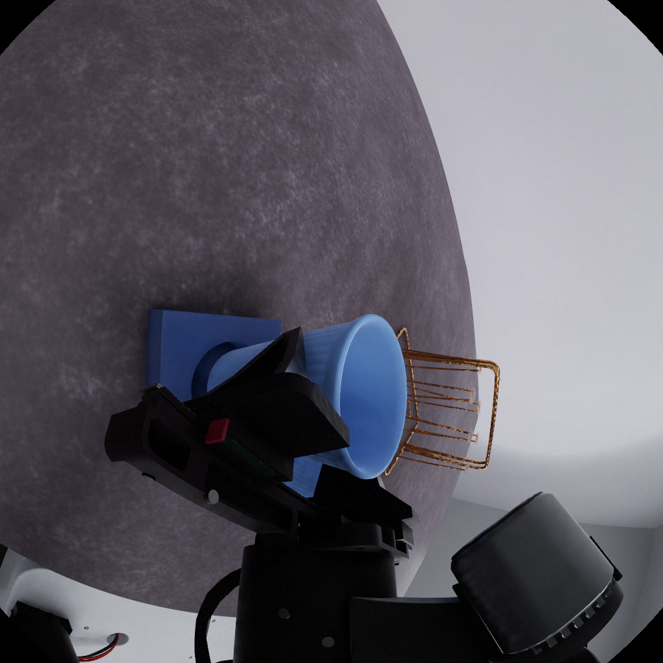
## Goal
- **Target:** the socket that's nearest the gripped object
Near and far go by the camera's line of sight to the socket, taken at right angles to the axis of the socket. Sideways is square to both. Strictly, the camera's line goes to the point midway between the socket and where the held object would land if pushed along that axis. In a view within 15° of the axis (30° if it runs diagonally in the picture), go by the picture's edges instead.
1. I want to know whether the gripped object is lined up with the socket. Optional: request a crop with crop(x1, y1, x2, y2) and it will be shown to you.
crop(50, 160, 400, 510)
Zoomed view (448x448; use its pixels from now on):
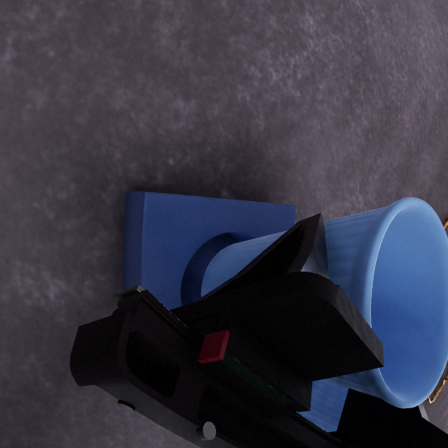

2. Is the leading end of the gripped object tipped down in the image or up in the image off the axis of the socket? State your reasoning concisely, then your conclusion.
Leading end at (241, 293)
50 mm back along its center line: (311, 298)
If it were straight, that would be at (305, 317)
The difference has a component of 19.7 px up in the image
At about 2.21 px/mm, that's 19.7 / 2.21 = 8.9 mm
Its rear end leans asin(8.9 / 50) = 10° that way, so its leading end points down in the image
=> Down

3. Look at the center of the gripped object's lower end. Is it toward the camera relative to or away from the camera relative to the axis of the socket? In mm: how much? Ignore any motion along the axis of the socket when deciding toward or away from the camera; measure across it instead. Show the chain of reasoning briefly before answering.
Leading end at (241, 293), socket at (231, 289)
Gap along the axis ≈ 6.1 mm
Pushed straight in, it lands at (235, 291)
Its miss has a component of 4.1 px away from the camera
Scale that way ≈ 1.47 px/mm
Offset = 4.1 / 1.47 = 2.8 mm
=> Away, 2.8 mm

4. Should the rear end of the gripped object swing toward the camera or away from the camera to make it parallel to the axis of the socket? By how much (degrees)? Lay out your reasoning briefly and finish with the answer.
If it were straight, the gripped object would be seen about 37° from end-on
It's seen about 39° from end-on
Its rear end leans 39 - 37 = 2° away from the camera, so its leading end points toward the camera
=> Toward, 2°

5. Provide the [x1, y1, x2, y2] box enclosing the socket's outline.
[180, 231, 275, 343]

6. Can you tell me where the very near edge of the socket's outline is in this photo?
(185, 269)

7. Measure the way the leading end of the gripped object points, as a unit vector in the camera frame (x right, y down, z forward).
[-0.84, 0.08, 0.54]

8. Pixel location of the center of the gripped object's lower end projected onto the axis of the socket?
(238, 291)
